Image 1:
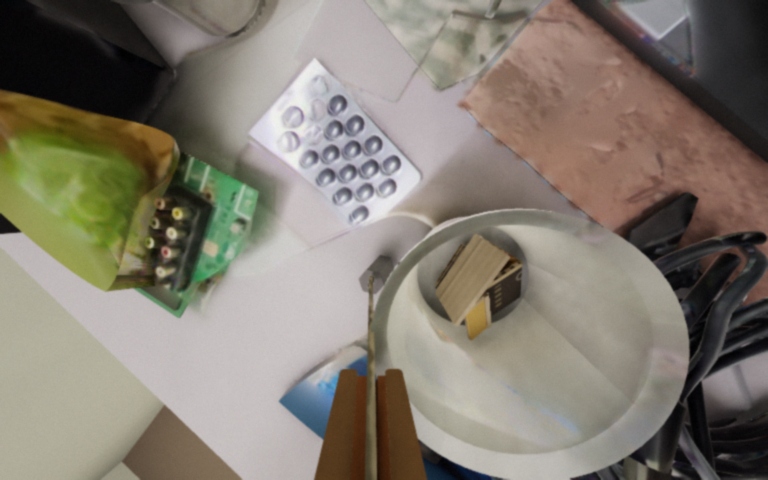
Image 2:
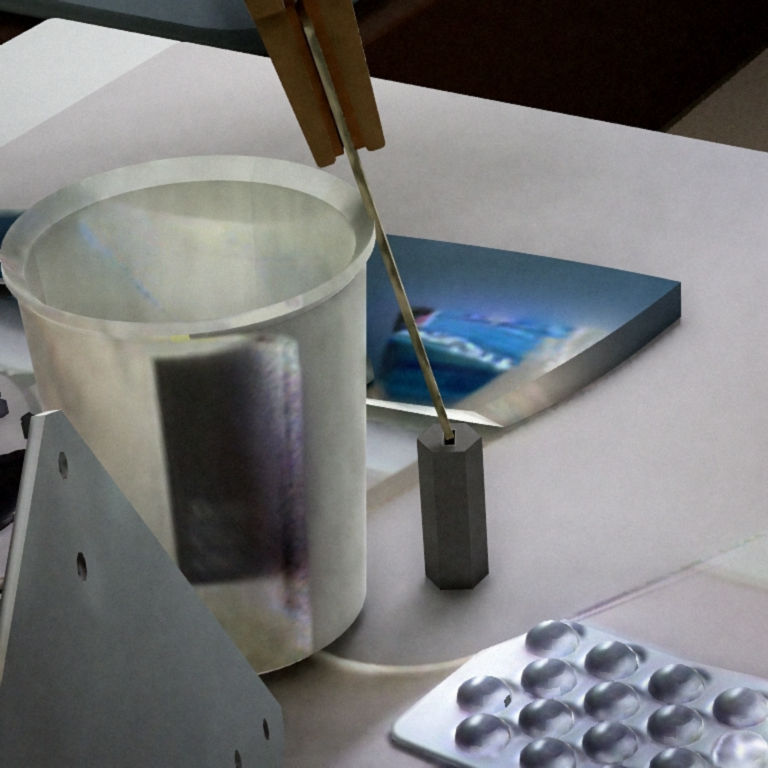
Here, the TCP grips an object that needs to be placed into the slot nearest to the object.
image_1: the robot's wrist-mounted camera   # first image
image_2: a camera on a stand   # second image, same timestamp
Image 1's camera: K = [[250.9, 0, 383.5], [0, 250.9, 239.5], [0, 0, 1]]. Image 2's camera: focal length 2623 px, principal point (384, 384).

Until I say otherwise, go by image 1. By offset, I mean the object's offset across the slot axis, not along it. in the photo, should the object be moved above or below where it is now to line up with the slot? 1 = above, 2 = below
2
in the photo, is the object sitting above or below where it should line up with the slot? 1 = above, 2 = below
1
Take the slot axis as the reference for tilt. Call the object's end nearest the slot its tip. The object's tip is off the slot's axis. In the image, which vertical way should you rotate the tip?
Down
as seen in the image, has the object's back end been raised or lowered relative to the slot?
it's been lowered.
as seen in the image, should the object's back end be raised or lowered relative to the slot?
it should be raised.
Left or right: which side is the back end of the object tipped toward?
Right
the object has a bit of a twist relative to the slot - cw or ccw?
ccw
